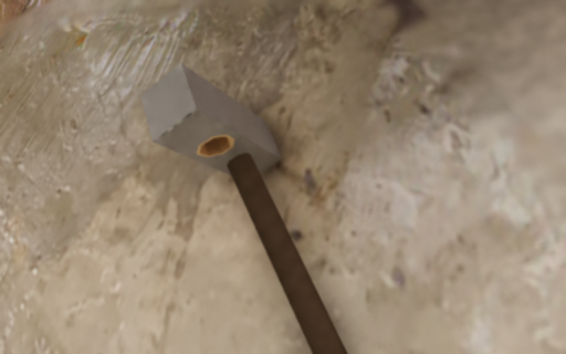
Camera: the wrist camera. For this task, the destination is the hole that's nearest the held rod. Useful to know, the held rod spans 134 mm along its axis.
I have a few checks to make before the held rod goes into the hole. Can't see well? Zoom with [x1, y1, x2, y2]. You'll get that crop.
[160, 120, 300, 260]
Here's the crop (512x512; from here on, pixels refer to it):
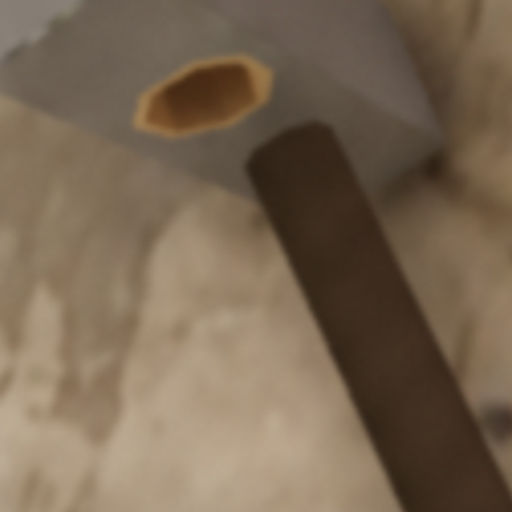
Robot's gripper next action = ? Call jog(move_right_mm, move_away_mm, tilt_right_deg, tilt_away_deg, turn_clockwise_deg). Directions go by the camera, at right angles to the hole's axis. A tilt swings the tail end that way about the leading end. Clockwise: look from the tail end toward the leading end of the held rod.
jog(-7.7, -2.3, -5, -8, 0)
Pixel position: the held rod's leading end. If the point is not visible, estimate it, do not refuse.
(288, 146)
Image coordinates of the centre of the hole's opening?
(204, 99)
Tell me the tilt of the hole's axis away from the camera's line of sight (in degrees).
56
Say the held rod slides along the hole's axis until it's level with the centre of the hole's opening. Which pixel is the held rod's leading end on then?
(266, 88)
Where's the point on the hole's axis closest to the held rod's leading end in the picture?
(224, 158)
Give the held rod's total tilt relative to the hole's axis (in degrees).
9
